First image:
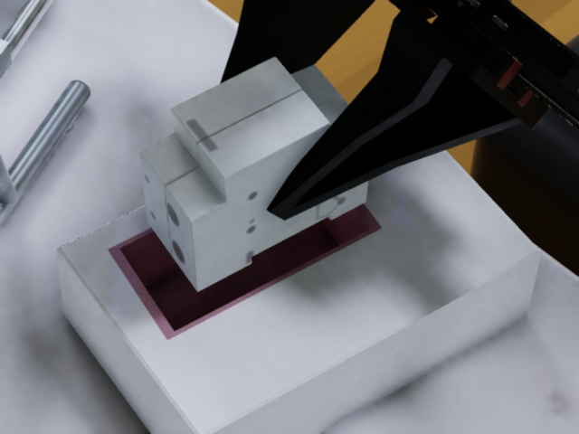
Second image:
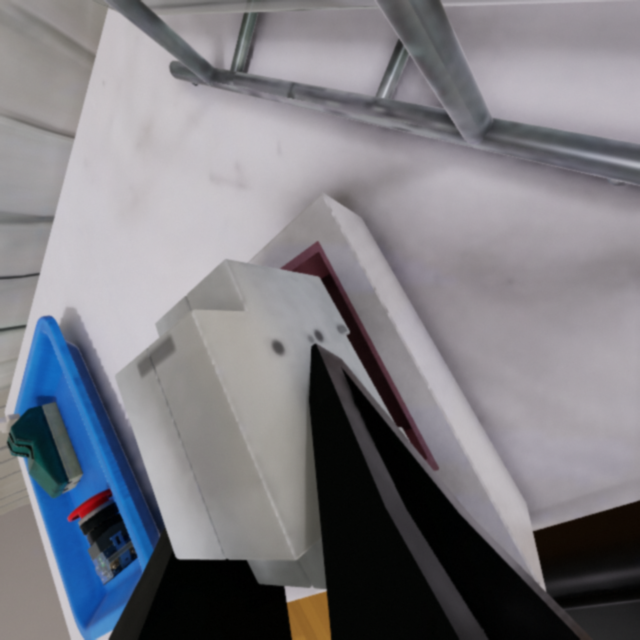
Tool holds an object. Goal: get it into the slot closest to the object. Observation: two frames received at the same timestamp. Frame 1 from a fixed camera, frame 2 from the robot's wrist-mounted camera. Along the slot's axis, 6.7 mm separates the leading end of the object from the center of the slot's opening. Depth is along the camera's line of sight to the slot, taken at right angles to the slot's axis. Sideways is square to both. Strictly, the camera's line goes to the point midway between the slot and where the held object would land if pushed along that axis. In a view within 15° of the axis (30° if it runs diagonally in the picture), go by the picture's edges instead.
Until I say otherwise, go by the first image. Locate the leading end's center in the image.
(257, 213)

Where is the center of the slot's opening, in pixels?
(245, 238)

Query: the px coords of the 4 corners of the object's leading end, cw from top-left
(141, 225), (313, 139), (371, 200), (196, 292)

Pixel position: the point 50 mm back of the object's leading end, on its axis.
(263, 109)

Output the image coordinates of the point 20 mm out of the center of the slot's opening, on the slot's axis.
(246, 200)

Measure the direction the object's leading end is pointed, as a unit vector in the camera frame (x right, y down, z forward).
[-0.05, 0.63, 0.77]

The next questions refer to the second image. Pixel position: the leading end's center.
(329, 384)

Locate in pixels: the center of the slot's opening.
(325, 366)

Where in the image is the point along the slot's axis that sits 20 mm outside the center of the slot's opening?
(292, 381)

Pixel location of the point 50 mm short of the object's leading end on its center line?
(196, 471)

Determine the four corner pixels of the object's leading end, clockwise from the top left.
(255, 318), (315, 270), (429, 472), (341, 493)

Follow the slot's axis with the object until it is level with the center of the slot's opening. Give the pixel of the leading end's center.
(338, 378)

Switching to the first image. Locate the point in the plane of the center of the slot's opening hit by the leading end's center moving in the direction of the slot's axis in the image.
(257, 225)

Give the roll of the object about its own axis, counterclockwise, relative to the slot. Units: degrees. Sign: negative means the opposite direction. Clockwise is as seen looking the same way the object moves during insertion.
1

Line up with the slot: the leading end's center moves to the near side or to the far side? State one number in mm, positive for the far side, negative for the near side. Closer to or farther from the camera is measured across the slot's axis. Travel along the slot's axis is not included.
-5.5

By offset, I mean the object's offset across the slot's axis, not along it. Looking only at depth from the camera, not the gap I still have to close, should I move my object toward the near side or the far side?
Toward the near side.

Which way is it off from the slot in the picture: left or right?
Right

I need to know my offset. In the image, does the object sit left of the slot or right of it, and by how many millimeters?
Right of it, 3.6 mm

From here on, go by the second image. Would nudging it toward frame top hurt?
No

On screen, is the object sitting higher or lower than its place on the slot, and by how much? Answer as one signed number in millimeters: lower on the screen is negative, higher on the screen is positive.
-6.1 mm
